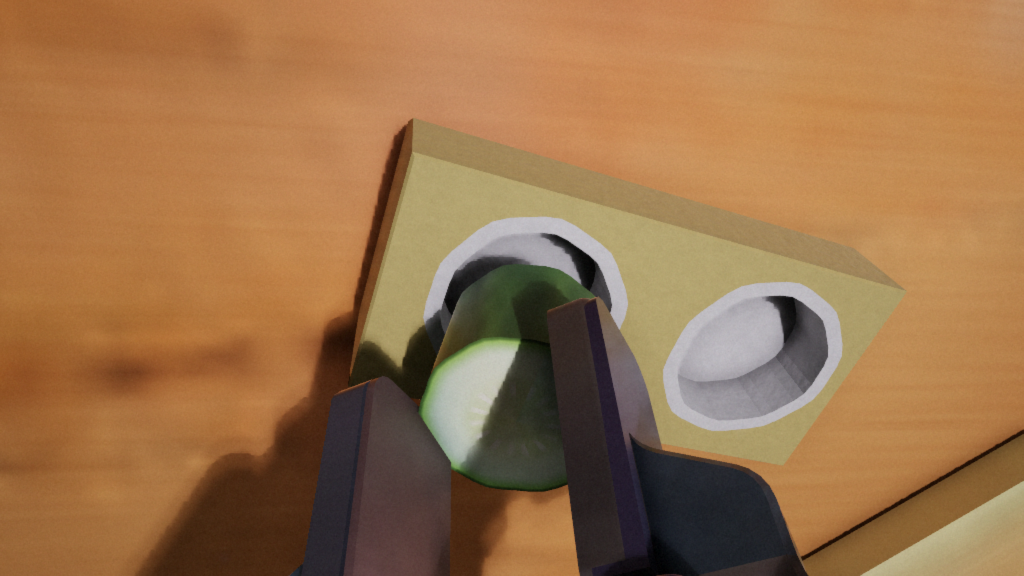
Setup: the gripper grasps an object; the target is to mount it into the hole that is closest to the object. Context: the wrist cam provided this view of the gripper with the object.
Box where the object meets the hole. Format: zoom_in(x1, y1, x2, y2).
zoom_in(350, 180, 630, 460)
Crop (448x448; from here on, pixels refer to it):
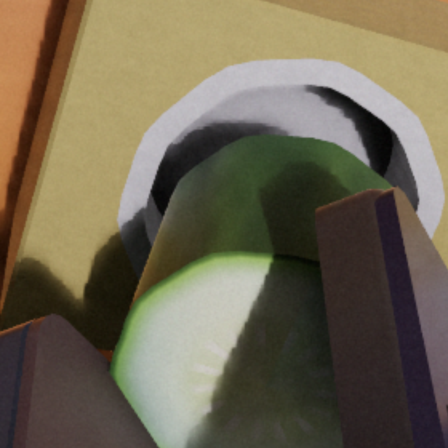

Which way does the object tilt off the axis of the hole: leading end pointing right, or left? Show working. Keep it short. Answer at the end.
Leading end at (287, 254)
20 mm back along its center line: (268, 367)
If it were straight, that would be at (315, 371)
The difference has a component of 45.3 px left
At about 10.17 px/mm, that's 45.3 / 10.17 = 4.5 mm
Its back end leans asin(4.5 / 20) = 13° that way, so its leading end points right
Answer: right

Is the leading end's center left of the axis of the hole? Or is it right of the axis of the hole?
left

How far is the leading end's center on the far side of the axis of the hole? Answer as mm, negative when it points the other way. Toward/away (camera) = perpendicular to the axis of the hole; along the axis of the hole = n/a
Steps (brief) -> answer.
Leading end at (287, 254), hole at (282, 209)
Gap along the axis ≈ 5.6 mm
Pushed straight in, it lands at (280, 227)
Its miss has a component of 17.1 px away from the camera
Scale that way ≈ 7.0 px/mm
Offset = 17.1 / 7.0 = 2.4 mm
Answer: 2.4

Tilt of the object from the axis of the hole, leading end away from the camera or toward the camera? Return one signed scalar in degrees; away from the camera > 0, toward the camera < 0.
4

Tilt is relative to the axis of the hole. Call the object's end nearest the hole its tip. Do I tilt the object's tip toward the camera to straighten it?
Yes.

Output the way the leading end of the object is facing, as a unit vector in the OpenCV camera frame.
[0.12, -0.49, 0.87]
